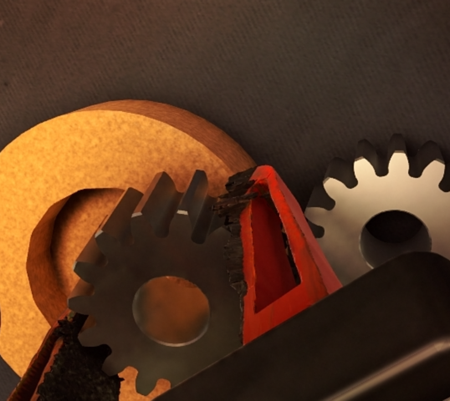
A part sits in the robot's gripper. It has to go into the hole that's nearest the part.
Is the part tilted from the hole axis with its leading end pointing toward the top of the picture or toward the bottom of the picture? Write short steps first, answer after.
Leading end at (190, 257)
20 mm back along its center line: (175, 298)
If it were straight, that would be at (165, 288)
The difference has a component of 9.7 px toward the bottom of the picture
At about 4.64 px/mm, that's 9.7 / 4.64 = 2.1 mm
Its rear end leans asin(2.1 / 20) = 6° that way, so its leading end points toward the top of the picture
Answer: up
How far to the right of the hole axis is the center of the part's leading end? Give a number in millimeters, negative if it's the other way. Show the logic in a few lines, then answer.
Leading end at (190, 257), hole at (110, 276)
Gap along the axis ≈ 14.7 mm
Pushed straight in, it lands at (204, 238)
Its miss has a component of 95.2 px to the right
Scale that way ≈ 3.83 px/mm
Offset = 95.2 / 3.83 = 24.9 mm
Answer: 24.9
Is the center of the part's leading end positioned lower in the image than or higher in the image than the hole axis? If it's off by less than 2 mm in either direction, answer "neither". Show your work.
Leading end at (190, 257), hole at (110, 276)
Gap along the axis ≈ 14.7 mm
Pushed straight in, it lands at (204, 238)
Its miss has a component of 46.4 px toward the top of the picture
Scale that way ≈ 3.77 px/mm
Offset = 46.4 / 3.77 = 12.3 mm
Answer: higher
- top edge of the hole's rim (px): (108, 186)
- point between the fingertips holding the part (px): (188, 265)
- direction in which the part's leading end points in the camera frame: [0.17, -0.35, 0.92]
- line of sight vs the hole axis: 29 deg
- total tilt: 8 deg
